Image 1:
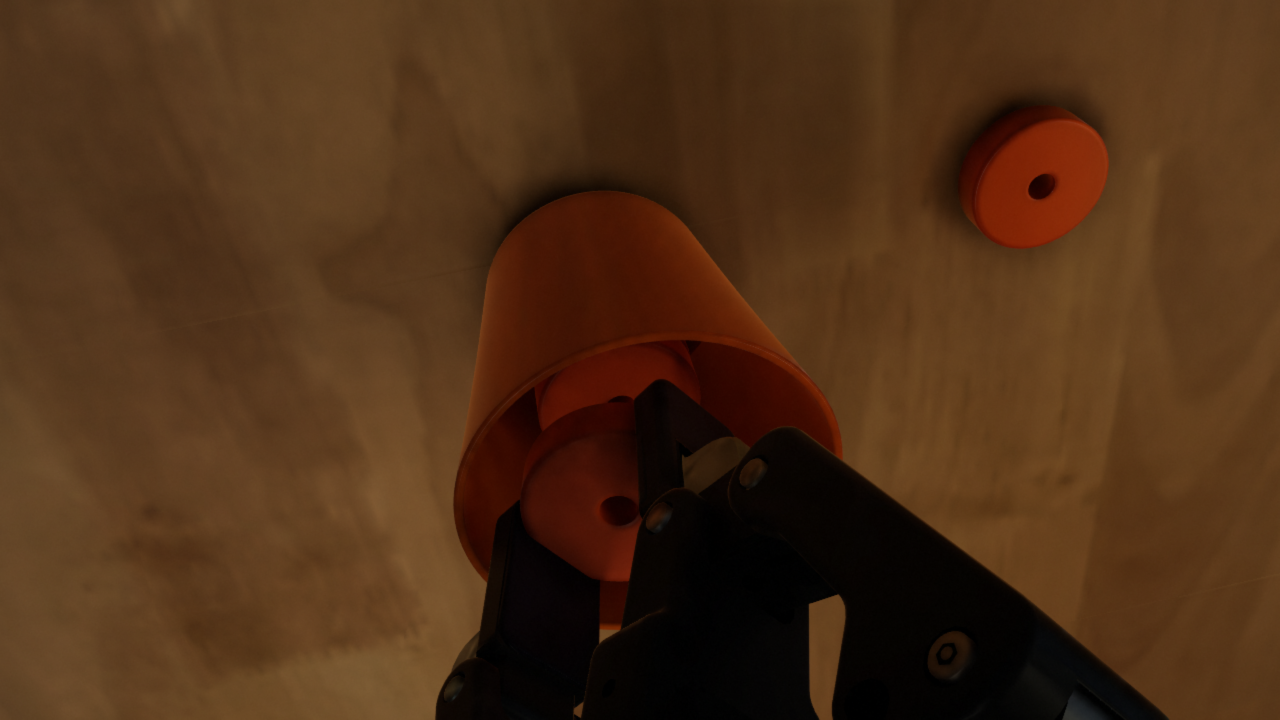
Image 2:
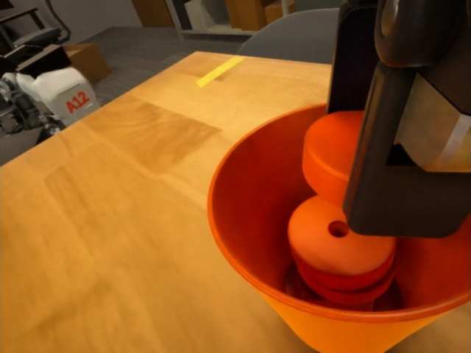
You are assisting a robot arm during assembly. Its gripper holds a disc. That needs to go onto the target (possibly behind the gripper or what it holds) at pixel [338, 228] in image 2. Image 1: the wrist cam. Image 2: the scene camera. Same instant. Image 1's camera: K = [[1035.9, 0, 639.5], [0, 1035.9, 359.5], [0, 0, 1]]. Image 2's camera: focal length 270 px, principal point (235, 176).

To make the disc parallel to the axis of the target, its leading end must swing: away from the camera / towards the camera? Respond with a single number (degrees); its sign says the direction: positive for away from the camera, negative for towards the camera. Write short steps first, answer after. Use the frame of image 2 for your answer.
Leading end at (369, 170)
10 mm back along its center line: (378, 140)
If it were straight, that would be at (372, 142)
The difference has a component of 2.3 px away from the camera
At about 2.44 px/mm, that's 2.3 / 2.44 = 0.9 mm
Its back end leans asin(0.9 / 10) = 5° that way, so its leading end points towards the camera
Answer: 5
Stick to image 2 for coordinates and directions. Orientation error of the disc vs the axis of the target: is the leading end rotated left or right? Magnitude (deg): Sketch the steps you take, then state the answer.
Leading end at (369, 170)
10 mm back along its center line: (378, 140)
If it were straight, that would be at (372, 142)
The difference has a component of 6.3 px right
At about 4.36 px/mm, that's 6.3 / 4.36 = 1.4 mm
Its back end leans asin(1.4 / 10) = 8° that way, so its leading end points left
Answer: 8 deg left
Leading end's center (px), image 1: (618, 478)
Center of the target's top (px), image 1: (621, 408)
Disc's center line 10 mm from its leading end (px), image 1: (618, 511)
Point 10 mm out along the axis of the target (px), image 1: (628, 437)
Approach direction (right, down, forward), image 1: [-0.17, -0.57, 0.80]
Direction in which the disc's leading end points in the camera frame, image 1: [-0.01, -0.52, 0.85]
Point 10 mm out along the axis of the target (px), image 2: (338, 212)
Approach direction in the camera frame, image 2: [0.26, 0.70, 0.66]
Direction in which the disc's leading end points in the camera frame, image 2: [0.09, 0.75, 0.65]
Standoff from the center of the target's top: 29.6 mm
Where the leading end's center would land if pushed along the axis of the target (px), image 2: (363, 230)
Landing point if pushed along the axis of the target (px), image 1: (597, 388)
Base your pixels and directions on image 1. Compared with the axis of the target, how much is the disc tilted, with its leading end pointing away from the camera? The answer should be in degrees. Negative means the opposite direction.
5
